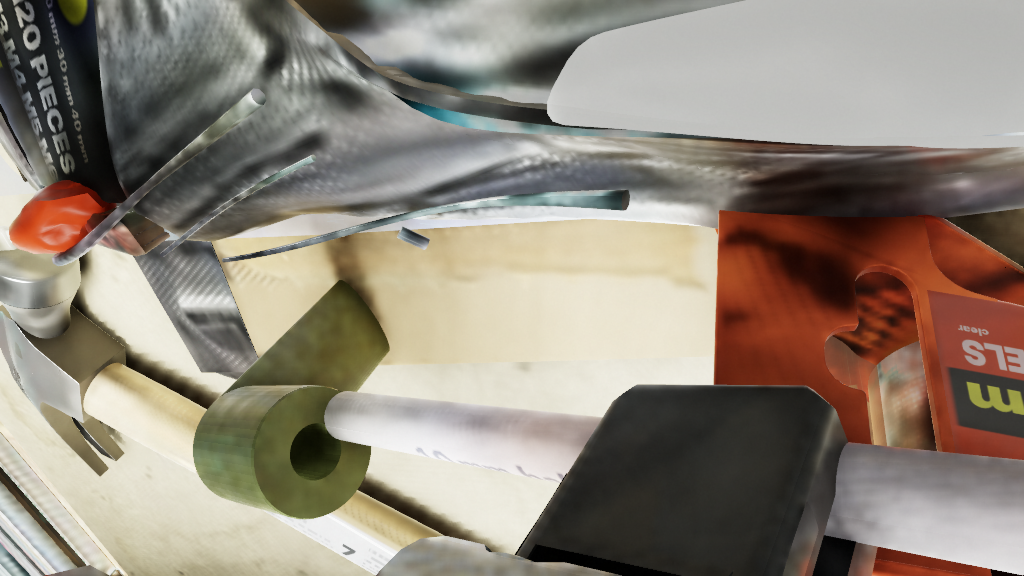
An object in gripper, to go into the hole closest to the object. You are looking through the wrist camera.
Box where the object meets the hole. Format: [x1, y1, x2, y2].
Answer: [230, 330, 440, 540]
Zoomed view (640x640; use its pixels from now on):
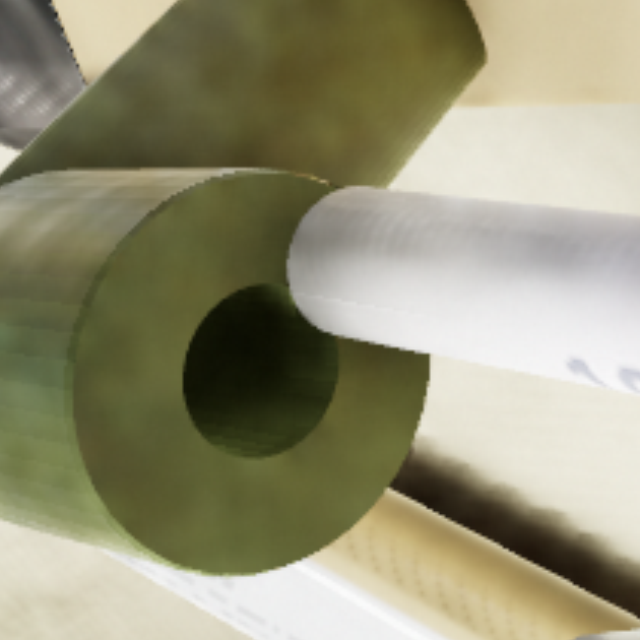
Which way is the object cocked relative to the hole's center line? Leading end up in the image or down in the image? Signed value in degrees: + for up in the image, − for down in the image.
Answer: +2.8
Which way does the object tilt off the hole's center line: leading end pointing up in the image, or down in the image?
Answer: Up
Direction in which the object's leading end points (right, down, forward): [-0.70, 0.05, 0.71]
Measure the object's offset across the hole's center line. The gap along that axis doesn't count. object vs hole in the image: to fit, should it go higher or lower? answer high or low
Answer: low
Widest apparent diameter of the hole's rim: 178 px
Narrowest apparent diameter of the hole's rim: 152 px
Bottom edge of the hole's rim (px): (249, 459)
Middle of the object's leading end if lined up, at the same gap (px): (332, 379)
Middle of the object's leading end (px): (349, 259)
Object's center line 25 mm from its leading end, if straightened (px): (626, 274)
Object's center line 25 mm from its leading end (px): (629, 301)
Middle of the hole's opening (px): (263, 370)
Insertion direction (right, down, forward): [-0.70, 0.10, 0.71]
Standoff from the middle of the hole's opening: 8 mm
